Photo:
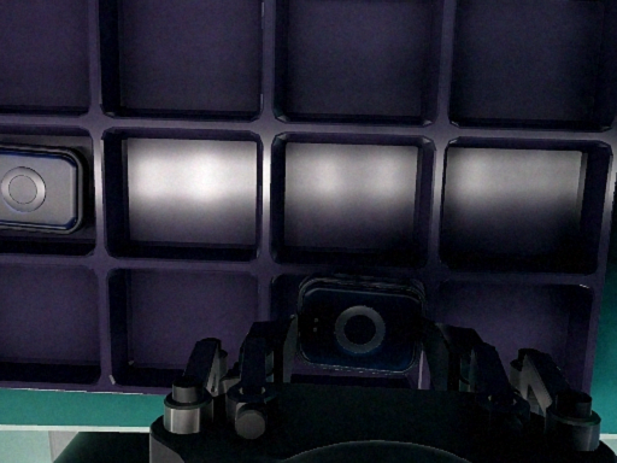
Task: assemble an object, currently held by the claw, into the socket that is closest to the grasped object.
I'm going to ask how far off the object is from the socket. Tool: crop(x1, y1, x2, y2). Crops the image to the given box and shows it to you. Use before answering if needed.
crop(130, 123, 470, 463)
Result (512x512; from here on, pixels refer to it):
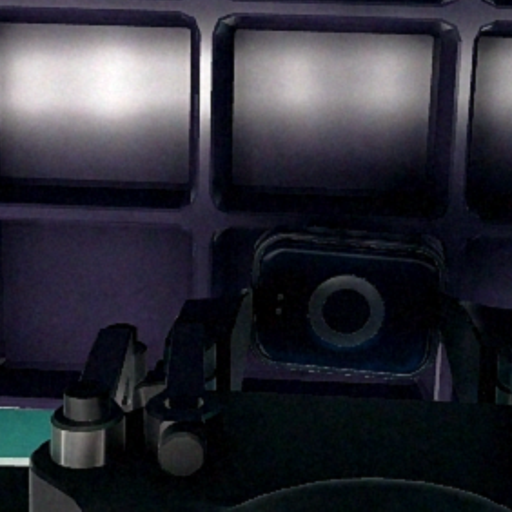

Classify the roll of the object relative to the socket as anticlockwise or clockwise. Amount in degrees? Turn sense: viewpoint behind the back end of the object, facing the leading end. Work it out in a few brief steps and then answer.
Across its leading end, its midline runs from [251, 287] to [438, 305]
Matched to the socket, that would run from [251, 292] to [439, 300]
So it's rolled about 3° clockwise
Answer: Clockwise, 3 degrees

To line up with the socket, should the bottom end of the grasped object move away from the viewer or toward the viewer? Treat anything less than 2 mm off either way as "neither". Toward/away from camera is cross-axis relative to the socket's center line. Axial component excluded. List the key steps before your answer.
Leading end at [344, 296], socket at [324, 323]
Gap along the axis ≈ 15.0 mm
Pushed straight in, it lands at [342, 279]
Its miss has a component of 41.9 px toward the viewer
Scale that way ≈ 3.28 px/mm
Offset = 41.9 / 3.28 = 12.8 mm
Answer: Away

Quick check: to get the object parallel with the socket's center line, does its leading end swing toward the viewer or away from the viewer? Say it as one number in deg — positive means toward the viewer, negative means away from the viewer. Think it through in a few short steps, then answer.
If it were straight, the object would be seen about 19° from end-on
It's seen about 22° from end-on
Its back end leans 22 - 19 = 3° away from the viewer, so its leading end points toward the viewer
Answer: -3

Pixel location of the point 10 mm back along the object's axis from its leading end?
[345, 310]

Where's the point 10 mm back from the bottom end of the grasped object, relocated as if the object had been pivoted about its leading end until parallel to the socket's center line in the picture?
[346, 309]
